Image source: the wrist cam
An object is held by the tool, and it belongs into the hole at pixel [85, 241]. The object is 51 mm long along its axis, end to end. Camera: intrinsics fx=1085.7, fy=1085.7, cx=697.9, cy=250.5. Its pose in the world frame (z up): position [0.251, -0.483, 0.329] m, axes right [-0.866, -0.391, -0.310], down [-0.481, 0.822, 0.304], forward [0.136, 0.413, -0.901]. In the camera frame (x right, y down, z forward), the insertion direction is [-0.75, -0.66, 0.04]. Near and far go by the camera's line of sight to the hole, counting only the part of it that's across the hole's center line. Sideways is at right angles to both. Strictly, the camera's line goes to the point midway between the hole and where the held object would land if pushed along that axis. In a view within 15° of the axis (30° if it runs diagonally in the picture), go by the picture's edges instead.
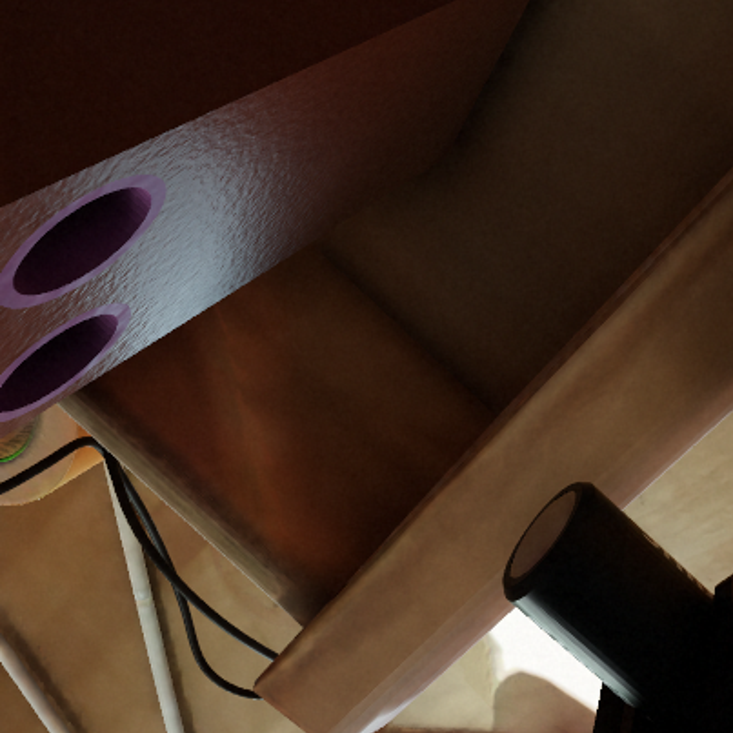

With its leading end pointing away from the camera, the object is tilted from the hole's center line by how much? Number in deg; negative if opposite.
-15
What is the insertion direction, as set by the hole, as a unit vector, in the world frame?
[0.97, -0.23, 0.00]
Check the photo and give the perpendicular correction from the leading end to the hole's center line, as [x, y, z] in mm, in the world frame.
[1.6, 6.7, 5.2]
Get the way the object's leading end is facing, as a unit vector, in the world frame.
[0.90, -0.37, 0.22]
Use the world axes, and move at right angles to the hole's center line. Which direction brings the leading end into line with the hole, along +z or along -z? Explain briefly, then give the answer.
Move down in the image ≈ 8.6 mm, along [0.17, 0.70, 0.69]
Move farther from the camera ≈ 1.1 mm, along [0.16, 0.68, -0.72]
z: 8.6 × 0.69 + 1.1 × -0.72 = 5.1 mm
So: +z
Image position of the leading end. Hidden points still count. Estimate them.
(541, 532)
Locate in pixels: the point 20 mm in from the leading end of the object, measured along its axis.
(679, 647)
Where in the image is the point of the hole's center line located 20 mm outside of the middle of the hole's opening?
(229, 370)
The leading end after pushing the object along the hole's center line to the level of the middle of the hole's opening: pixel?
(149, 180)
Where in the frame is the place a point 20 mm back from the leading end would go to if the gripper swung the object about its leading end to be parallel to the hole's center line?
(688, 664)
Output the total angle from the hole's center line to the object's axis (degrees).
16 degrees
